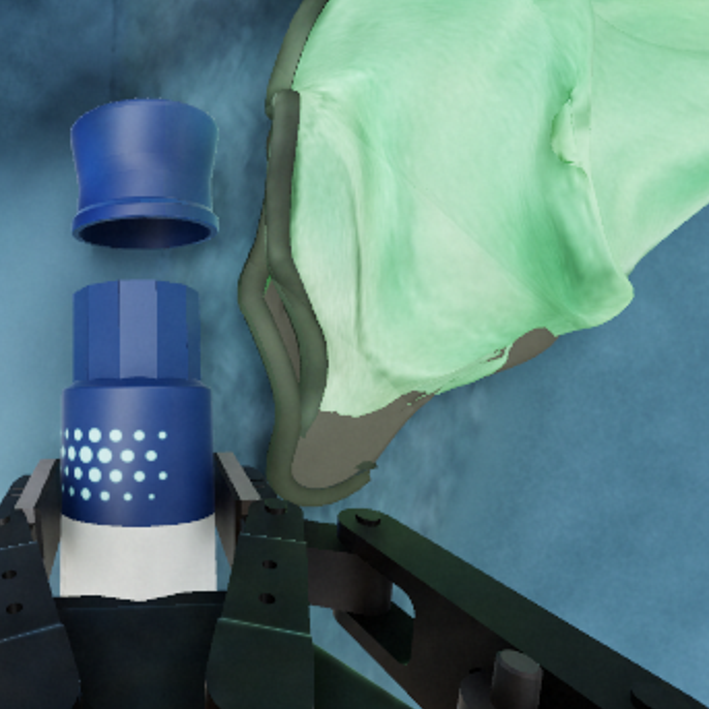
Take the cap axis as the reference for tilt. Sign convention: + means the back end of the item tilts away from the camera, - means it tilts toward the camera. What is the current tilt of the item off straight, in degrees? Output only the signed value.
-8.4
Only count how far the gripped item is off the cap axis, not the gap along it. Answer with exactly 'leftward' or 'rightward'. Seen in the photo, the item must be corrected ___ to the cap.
rightward
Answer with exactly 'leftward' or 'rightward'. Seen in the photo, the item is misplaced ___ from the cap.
leftward
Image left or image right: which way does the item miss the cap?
Image left
